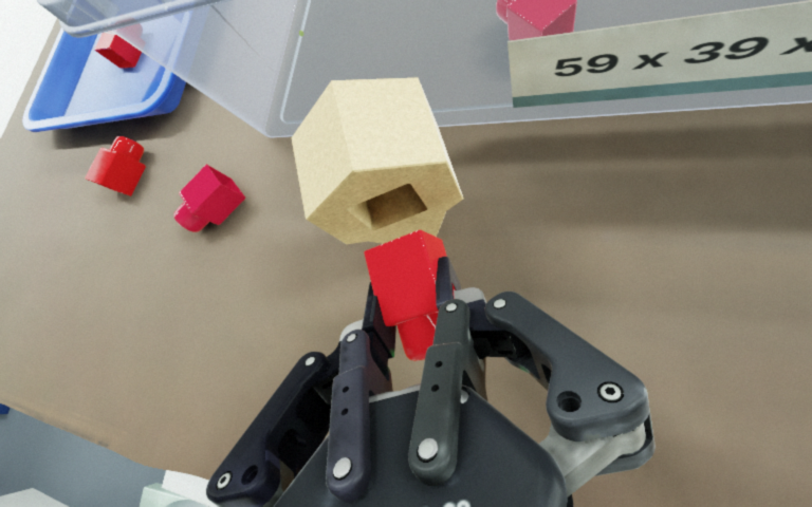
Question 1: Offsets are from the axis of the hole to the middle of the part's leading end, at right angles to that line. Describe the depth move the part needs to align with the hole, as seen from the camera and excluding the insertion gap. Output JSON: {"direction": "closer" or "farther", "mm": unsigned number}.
{"direction": "farther", "mm": 2.5}
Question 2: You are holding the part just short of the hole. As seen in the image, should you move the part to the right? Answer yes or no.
No
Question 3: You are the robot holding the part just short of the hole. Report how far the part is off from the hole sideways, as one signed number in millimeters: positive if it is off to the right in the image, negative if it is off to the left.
+2.6 mm
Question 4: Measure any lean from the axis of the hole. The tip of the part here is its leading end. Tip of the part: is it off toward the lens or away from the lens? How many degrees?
Toward the lens, 7°
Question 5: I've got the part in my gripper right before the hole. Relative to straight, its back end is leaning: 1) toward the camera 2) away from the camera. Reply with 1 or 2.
2
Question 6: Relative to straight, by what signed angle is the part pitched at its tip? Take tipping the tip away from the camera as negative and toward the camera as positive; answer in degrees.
+7°
